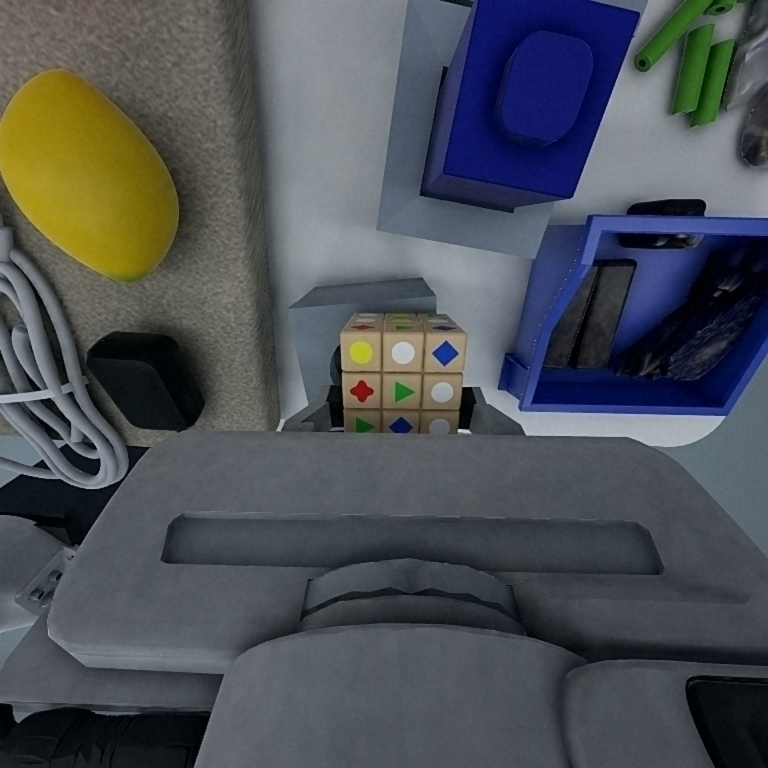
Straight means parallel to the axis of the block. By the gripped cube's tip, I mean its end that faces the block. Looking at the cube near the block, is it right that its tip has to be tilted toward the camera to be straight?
Yes
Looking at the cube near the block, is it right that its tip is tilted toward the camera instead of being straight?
No
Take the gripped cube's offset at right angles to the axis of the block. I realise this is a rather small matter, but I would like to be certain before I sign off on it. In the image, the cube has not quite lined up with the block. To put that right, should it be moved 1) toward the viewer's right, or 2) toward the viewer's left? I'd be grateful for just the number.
2
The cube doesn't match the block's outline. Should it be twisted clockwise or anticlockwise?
anticlockwise
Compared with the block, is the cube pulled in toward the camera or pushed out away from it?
Pulled in
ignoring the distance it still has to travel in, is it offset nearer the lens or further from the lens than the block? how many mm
nearer the lens, 11.9 mm
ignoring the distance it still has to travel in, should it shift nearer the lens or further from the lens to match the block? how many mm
further from the lens, 11.9 mm
